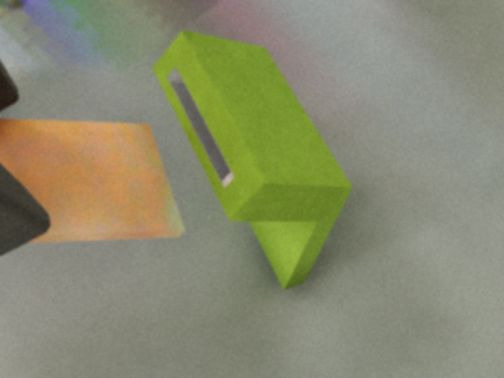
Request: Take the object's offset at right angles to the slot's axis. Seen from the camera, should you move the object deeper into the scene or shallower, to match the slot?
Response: Shallower

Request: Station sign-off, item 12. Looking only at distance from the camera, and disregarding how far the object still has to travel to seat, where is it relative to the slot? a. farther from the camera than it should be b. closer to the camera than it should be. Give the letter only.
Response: a

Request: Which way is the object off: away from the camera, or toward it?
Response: away

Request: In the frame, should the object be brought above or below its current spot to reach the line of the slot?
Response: Above

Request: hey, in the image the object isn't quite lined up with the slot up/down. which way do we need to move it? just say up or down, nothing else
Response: up

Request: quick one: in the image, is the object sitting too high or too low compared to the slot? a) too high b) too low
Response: b

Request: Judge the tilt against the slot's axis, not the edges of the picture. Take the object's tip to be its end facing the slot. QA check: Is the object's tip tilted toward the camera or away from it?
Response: The tip is tilted 10° toward the camera.

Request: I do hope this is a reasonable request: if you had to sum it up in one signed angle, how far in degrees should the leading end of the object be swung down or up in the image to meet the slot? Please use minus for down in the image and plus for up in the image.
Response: -2°

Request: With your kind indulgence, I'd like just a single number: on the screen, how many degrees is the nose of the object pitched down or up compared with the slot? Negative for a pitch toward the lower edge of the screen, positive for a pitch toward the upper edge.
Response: +2°

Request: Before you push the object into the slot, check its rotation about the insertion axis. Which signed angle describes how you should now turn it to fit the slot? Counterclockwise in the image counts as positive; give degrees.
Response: +3°

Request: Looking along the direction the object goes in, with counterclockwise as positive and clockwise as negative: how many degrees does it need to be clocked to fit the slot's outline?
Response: 3°

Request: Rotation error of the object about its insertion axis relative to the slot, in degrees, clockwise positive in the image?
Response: +3
